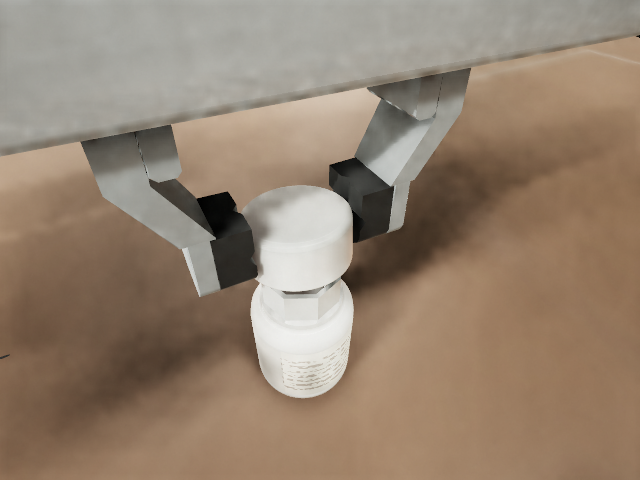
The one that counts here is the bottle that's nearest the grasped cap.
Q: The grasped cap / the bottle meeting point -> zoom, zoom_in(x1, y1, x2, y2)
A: zoom_in(230, 160, 380, 310)
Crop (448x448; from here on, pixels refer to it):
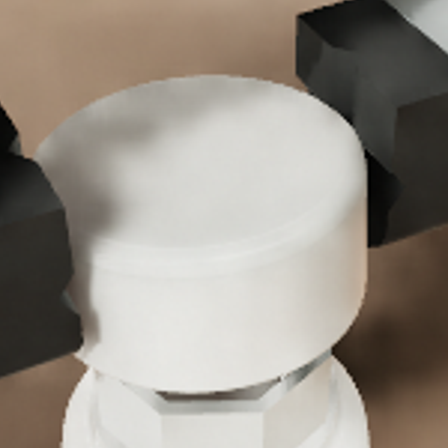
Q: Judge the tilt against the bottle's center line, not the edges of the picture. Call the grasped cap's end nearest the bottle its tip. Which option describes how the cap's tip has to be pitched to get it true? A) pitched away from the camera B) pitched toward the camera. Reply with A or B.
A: A
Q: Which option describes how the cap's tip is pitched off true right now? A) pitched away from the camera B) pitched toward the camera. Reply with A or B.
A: B
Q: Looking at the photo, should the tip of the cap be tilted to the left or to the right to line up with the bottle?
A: To the left.
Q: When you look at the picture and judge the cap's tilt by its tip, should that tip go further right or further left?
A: The tip should go further left.
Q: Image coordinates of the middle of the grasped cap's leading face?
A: [207, 283]
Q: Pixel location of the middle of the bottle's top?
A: [212, 319]
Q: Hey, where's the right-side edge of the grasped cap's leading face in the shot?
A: [364, 272]
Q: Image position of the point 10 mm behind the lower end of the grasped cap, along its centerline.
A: [198, 196]
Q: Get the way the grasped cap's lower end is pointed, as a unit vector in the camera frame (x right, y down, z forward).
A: [0.05, 0.80, 0.60]
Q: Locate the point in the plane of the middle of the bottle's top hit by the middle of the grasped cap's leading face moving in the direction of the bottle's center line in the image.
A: [208, 322]
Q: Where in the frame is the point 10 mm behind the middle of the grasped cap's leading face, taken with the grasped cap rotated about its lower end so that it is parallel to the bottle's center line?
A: [204, 206]
